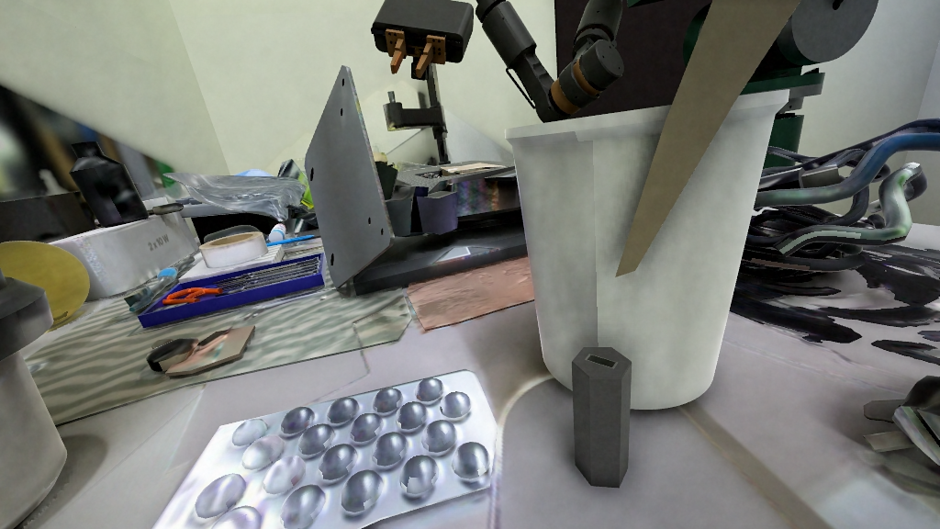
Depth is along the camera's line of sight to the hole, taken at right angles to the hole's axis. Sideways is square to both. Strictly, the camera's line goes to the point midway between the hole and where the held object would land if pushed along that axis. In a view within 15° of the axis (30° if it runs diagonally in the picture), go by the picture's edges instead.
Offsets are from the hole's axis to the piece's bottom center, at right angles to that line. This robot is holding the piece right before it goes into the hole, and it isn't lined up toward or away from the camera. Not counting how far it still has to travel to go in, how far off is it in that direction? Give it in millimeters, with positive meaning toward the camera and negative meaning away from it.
-7 mm
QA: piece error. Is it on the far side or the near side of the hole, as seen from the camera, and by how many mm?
Far side, 7 mm
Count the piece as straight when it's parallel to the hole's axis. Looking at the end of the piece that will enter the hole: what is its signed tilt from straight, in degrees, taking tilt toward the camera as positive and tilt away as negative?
-9°
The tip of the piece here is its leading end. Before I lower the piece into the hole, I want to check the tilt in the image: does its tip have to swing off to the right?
Yes
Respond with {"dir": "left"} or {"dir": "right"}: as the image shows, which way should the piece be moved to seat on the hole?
{"dir": "left"}
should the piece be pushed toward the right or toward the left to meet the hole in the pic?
toward the left
